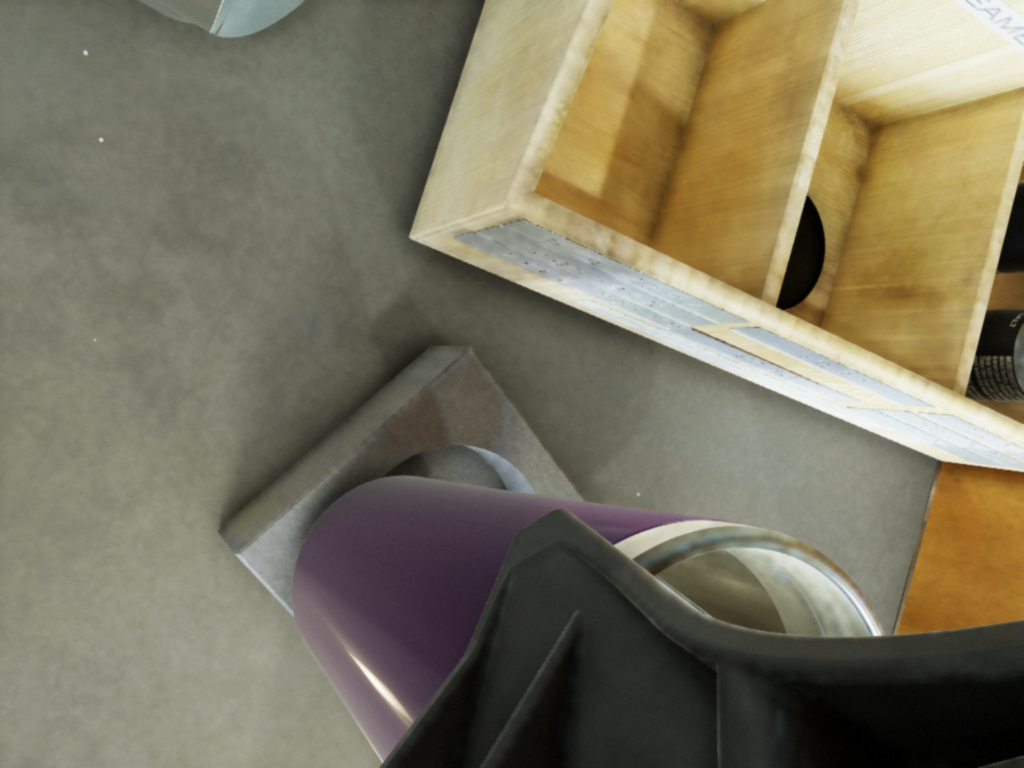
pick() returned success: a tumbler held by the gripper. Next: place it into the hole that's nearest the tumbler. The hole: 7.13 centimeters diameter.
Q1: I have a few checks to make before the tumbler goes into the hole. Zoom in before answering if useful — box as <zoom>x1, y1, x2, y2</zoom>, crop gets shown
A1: <zoom>160, 248, 680, 768</zoom>
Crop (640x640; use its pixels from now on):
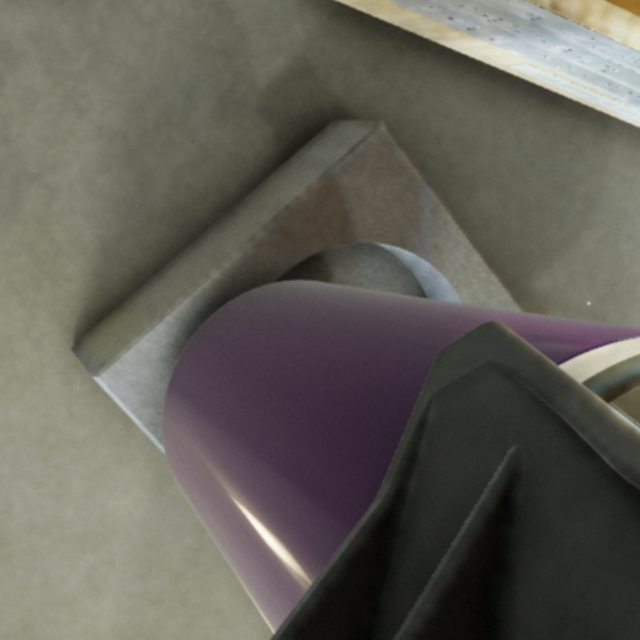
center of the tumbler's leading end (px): [290, 409]
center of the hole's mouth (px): [359, 373]
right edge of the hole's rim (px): [475, 360]
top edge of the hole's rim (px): [359, 242]
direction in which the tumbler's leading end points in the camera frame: [-0.45, -0.02, 0.89]
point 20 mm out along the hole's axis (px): [389, 389]
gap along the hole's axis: 5.7 mm
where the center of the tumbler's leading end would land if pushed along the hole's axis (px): [283, 404]
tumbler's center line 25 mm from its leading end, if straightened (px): [324, 433]
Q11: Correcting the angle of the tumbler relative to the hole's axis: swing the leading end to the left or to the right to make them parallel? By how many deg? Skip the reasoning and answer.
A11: right, 1°
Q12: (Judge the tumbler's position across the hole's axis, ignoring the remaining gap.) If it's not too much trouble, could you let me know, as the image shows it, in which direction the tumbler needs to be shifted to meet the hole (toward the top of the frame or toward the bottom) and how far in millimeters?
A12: Toward the top of the frame, 5.9 mm
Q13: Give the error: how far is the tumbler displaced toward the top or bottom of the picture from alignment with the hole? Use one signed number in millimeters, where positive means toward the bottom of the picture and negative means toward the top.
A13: +5.9 mm
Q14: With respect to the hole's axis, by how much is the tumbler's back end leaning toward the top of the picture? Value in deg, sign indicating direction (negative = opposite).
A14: +1
